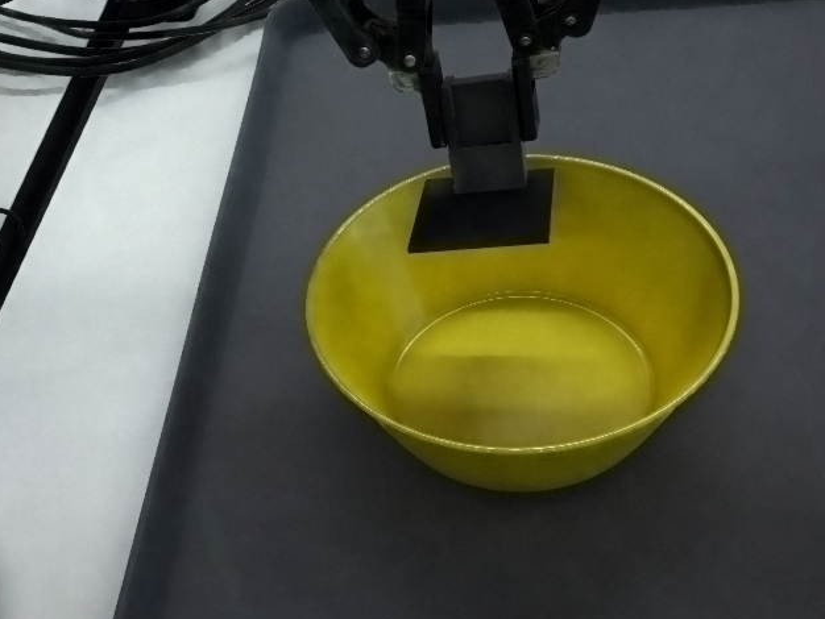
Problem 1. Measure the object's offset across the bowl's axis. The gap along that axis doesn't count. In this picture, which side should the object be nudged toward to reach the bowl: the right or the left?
It should be nudged toward the right.
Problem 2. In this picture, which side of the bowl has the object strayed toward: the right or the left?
It has strayed toward the left.
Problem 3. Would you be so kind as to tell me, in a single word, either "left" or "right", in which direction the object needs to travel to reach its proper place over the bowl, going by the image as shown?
right
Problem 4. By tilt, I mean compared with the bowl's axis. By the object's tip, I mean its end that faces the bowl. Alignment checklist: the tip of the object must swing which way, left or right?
left
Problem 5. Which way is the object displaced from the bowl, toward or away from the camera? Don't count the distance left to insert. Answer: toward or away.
away
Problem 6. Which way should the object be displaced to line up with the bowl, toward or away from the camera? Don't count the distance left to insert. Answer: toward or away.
toward
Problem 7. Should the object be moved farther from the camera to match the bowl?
No
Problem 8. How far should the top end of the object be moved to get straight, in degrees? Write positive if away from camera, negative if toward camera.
-17°
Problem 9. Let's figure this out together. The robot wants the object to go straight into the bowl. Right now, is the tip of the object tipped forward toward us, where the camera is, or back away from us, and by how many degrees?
Forward toward us, 17 degrees.
